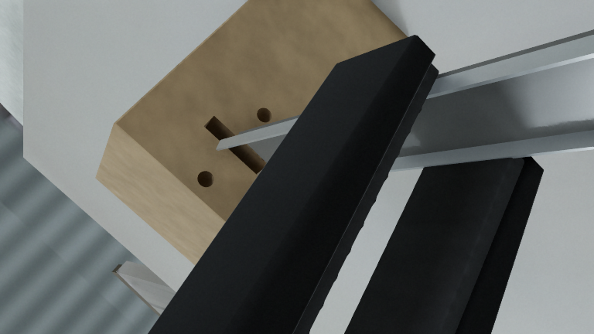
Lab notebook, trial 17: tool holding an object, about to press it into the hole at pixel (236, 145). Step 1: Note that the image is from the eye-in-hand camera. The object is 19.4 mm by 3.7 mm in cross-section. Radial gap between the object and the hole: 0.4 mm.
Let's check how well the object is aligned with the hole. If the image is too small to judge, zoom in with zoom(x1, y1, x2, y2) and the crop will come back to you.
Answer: zoom(120, 50, 310, 240)
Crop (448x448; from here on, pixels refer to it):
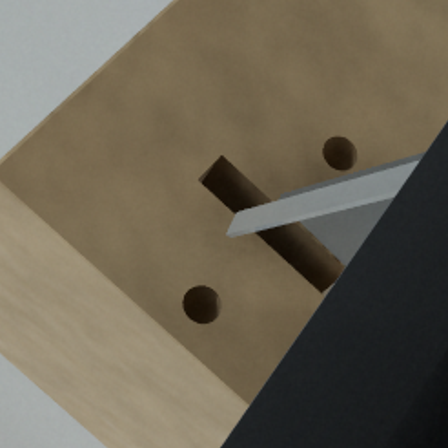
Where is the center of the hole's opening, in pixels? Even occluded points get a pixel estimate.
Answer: [273, 226]
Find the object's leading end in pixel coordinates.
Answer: [302, 263]
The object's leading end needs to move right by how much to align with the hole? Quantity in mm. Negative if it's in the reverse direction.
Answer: -1.9
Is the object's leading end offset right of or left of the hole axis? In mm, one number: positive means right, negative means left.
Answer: 1.9
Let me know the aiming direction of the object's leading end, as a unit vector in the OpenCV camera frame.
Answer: [-0.54, 0.08, 0.84]
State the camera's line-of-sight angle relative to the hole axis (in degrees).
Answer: 26°
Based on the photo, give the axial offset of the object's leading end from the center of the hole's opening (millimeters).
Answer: 5.3 mm
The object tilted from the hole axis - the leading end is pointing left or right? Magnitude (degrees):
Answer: left, 10°
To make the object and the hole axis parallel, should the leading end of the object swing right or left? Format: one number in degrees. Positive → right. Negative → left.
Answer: 10
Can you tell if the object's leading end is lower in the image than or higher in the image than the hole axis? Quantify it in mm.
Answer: lower, 6.0 mm
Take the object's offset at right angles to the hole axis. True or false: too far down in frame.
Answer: True
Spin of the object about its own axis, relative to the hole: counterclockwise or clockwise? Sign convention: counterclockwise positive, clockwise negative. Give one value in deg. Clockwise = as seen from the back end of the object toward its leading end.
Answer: 17
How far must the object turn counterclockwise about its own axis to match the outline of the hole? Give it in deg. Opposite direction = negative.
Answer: -17
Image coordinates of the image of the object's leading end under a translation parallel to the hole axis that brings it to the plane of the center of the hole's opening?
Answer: [288, 276]
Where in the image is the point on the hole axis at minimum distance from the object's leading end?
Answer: [287, 211]
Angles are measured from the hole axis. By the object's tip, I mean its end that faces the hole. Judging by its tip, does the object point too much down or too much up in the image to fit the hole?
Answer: up
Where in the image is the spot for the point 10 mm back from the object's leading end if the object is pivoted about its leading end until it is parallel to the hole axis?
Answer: [332, 236]
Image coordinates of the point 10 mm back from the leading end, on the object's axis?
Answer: [346, 255]
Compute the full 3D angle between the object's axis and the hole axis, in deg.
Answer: 14°
